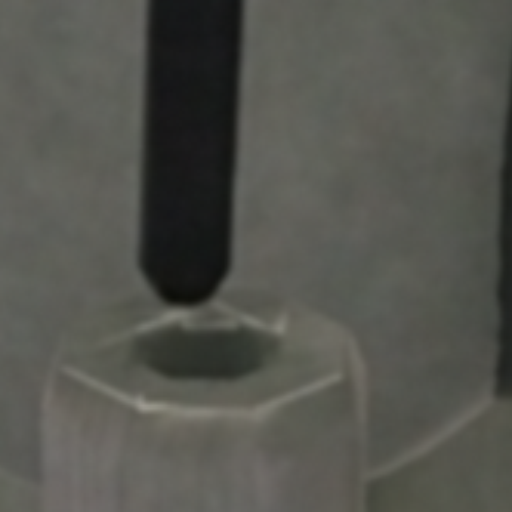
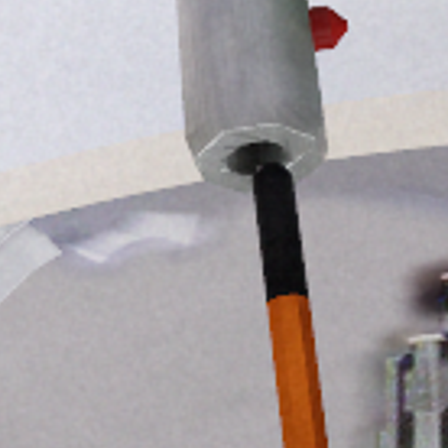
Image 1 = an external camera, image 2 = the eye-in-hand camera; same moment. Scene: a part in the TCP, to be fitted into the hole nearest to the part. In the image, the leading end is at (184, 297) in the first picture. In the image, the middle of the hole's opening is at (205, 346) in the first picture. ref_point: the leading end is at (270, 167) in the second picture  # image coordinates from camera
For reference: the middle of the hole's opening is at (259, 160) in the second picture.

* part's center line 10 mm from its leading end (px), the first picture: (189, 175)
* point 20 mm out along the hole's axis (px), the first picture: (205, 100)
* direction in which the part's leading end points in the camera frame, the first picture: [-0.06, 0.90, 0.43]
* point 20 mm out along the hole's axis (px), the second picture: (268, 253)
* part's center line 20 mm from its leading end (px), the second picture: (283, 264)
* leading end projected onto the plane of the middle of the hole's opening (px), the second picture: (269, 153)
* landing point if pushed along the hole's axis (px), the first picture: (184, 333)

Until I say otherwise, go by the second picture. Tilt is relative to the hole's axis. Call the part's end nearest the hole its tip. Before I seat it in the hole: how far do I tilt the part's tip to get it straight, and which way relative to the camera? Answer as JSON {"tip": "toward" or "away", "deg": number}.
{"tip": "away", "deg": 2}

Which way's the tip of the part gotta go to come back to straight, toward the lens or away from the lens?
Away

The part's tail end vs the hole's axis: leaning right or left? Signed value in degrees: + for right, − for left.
1

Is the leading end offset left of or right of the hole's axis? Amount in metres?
right, 0.0018 m

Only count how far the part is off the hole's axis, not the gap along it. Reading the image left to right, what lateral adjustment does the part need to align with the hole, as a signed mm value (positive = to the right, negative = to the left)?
-1.8 mm

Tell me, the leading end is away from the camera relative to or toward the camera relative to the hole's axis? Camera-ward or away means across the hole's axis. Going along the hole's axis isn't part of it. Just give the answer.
toward

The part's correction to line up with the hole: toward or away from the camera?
Away
